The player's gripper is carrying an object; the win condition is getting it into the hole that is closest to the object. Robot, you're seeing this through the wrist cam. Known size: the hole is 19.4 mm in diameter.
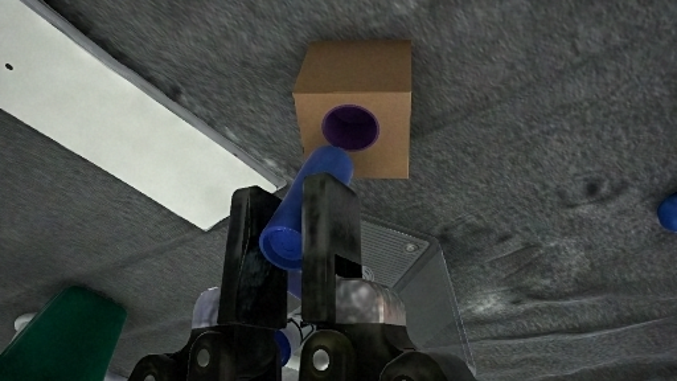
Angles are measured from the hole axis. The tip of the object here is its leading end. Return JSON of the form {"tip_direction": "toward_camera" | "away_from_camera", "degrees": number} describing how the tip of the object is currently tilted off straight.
{"tip_direction": "away_from_camera", "degrees": 9.3}

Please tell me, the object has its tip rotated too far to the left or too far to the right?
Too far to the right.

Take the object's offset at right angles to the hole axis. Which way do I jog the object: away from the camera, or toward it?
toward

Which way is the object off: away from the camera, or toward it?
away

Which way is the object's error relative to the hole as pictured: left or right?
Left
